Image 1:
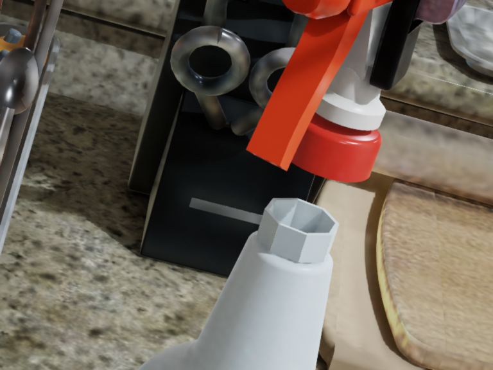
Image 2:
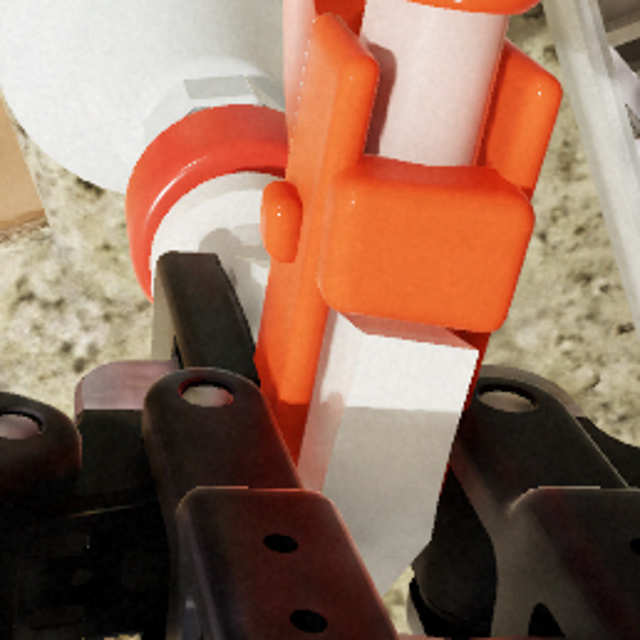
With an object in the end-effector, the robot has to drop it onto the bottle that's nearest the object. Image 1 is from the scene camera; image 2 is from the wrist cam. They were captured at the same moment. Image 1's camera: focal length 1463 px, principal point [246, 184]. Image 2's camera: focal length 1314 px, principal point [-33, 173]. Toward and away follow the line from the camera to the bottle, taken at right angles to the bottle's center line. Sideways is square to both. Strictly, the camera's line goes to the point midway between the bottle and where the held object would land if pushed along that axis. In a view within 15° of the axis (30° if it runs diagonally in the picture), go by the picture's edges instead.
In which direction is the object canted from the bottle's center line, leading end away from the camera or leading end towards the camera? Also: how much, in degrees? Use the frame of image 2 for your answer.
towards, 2.1°
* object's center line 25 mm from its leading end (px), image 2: [257, 283]
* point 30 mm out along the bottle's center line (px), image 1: [326, 141]
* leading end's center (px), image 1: [324, 159]
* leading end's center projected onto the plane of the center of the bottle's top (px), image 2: [211, 145]
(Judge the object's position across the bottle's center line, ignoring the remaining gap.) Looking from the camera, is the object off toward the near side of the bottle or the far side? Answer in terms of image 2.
Near side
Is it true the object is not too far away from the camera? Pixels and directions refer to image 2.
Yes
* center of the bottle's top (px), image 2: [223, 167]
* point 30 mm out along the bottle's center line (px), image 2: [250, 241]
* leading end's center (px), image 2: [232, 204]
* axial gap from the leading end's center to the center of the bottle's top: 25.4 mm
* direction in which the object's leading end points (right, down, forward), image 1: [-0.29, 0.88, 0.38]
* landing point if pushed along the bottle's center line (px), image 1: [304, 222]
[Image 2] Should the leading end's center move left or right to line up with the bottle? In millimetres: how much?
right, 0.6 mm
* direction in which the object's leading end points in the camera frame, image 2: [0.05, -0.41, 0.91]
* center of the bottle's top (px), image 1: [302, 216]
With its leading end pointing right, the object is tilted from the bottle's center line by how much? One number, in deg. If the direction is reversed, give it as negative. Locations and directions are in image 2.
1.2
